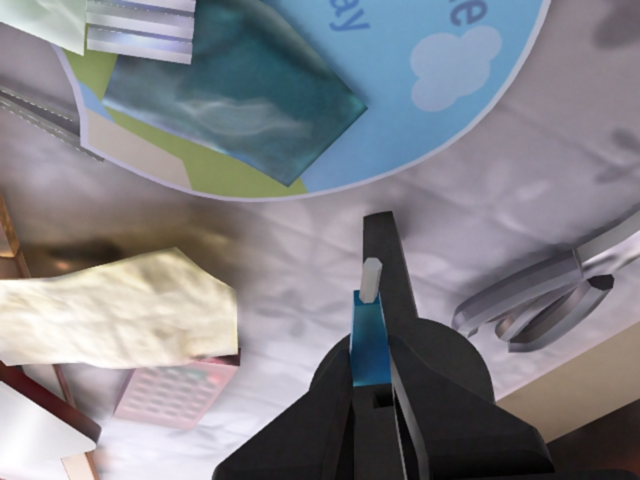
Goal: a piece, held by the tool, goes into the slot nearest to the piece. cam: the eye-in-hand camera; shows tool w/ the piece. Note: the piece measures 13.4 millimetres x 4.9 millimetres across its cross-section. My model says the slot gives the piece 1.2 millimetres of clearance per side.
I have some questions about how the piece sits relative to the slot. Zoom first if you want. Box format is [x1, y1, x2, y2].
[230, 240, 460, 470]
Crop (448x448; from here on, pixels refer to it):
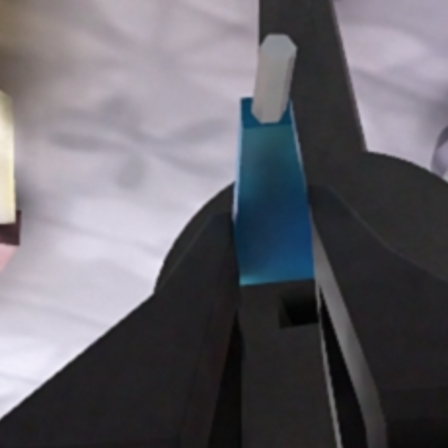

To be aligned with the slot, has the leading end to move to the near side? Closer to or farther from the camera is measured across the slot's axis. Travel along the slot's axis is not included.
No

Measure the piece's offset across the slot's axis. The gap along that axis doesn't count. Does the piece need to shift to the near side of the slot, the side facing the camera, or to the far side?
far

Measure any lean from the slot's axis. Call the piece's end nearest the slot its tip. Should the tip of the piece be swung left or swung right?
It should be swung right.

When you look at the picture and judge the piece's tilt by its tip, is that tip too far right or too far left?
The tip is too far left.

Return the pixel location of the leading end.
(275, 269)

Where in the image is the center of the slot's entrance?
(323, 302)

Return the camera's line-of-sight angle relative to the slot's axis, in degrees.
29

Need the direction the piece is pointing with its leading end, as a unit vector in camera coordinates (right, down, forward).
[0.08, 0.66, 0.74]

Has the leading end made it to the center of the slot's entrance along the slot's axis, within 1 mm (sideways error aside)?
No

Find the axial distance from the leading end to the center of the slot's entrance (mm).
27.1

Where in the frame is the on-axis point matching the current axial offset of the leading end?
(289, 219)

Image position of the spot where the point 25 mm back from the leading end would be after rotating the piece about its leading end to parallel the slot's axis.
(235, 180)

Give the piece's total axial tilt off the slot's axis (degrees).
12
